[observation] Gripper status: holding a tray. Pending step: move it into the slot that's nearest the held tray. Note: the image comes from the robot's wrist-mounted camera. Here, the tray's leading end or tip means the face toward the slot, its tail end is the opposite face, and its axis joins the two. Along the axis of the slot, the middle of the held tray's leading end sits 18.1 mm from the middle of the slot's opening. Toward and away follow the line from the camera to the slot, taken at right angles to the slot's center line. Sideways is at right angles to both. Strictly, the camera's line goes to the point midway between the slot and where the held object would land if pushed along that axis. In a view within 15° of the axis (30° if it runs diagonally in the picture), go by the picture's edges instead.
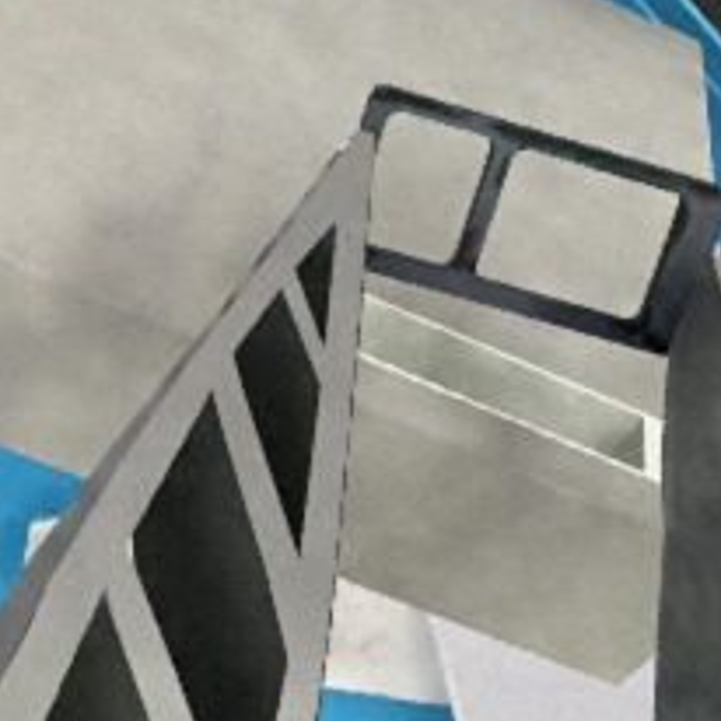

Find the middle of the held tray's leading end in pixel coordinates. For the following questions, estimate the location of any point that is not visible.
[500, 310]
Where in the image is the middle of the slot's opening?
[476, 372]
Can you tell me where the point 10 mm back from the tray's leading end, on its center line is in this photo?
[543, 192]
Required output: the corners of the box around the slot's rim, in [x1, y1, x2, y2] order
[292, 270, 645, 473]
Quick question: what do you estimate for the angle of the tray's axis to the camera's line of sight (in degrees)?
73°
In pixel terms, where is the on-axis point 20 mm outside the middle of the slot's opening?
[588, 235]
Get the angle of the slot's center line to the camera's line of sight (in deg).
47°
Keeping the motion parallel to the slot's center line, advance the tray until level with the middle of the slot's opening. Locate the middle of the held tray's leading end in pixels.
[397, 438]
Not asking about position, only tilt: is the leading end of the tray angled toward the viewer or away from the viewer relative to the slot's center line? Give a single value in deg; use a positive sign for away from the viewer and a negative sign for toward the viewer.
-23
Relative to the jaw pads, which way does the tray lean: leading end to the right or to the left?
right
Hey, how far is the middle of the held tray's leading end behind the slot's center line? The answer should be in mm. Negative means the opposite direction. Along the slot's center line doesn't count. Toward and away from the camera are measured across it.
-12.2
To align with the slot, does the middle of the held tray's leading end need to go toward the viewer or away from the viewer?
away
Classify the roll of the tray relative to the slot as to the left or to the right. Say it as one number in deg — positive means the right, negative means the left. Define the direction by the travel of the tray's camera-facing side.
6
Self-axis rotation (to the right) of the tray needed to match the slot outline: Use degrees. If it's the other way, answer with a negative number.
-6
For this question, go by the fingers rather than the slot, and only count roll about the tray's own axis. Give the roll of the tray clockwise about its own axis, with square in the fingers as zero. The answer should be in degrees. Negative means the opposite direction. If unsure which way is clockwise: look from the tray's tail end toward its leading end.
2
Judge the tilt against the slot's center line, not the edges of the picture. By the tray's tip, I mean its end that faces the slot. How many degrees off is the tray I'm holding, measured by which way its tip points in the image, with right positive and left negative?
18°
